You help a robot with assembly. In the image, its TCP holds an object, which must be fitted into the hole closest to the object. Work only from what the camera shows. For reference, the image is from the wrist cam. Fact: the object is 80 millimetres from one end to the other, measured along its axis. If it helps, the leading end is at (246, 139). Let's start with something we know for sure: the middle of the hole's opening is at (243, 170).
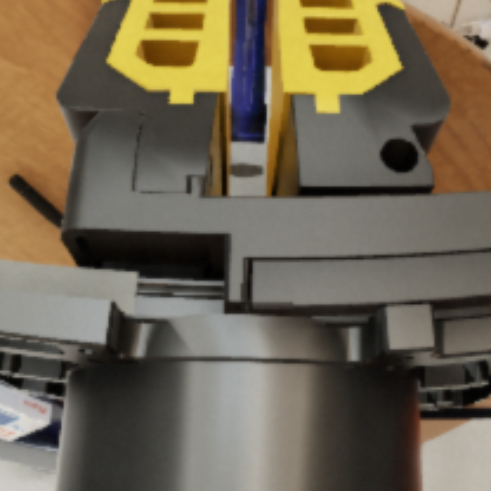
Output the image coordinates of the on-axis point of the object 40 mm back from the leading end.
(250, 31)

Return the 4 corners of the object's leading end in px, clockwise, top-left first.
(227, 135), (265, 136), (265, 143), (227, 142)

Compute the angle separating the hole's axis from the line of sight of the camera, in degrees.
44°

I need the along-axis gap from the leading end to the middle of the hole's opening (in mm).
13.5 mm

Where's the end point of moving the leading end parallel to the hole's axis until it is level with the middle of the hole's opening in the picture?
(244, 170)

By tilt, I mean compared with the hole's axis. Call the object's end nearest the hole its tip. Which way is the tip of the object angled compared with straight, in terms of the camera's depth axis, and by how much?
Away from the camera, 2°

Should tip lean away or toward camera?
toward

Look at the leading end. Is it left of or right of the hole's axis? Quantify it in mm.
Right, 0.5 mm

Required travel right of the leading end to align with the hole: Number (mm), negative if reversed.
-0.5

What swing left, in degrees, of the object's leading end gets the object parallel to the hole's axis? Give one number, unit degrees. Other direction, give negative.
0
